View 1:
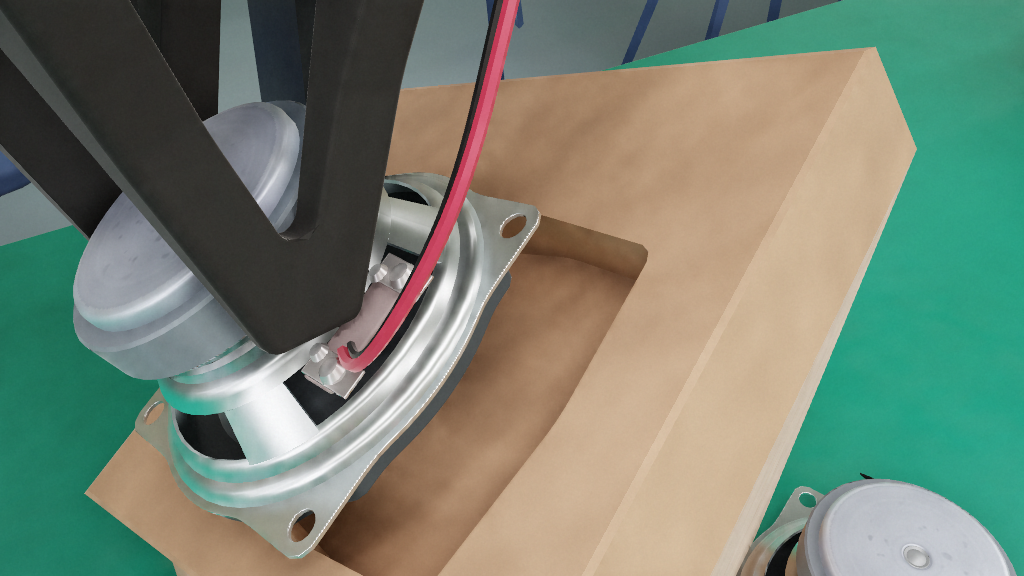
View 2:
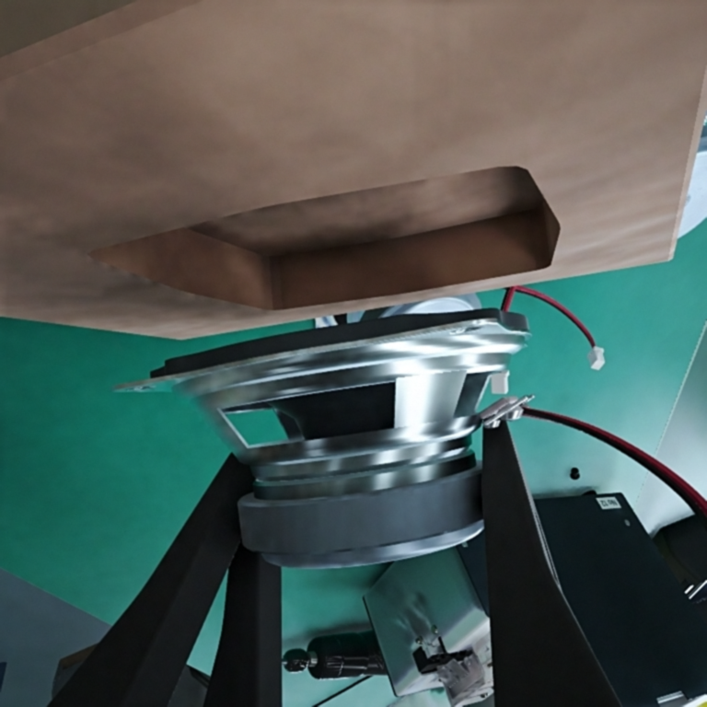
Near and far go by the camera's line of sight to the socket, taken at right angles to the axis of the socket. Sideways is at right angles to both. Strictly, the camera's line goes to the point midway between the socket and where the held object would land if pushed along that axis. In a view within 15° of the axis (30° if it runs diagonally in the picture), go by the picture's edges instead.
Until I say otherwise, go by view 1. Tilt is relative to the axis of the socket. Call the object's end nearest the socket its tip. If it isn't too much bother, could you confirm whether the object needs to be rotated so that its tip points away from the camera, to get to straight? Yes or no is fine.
No
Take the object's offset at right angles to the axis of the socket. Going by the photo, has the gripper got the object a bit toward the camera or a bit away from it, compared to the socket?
A bit away from the camera, 3.8 mm.
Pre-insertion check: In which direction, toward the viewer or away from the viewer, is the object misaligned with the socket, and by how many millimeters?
Away from the viewer, 3.8 mm
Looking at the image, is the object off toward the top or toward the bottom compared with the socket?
It's off toward the bottom of the image.
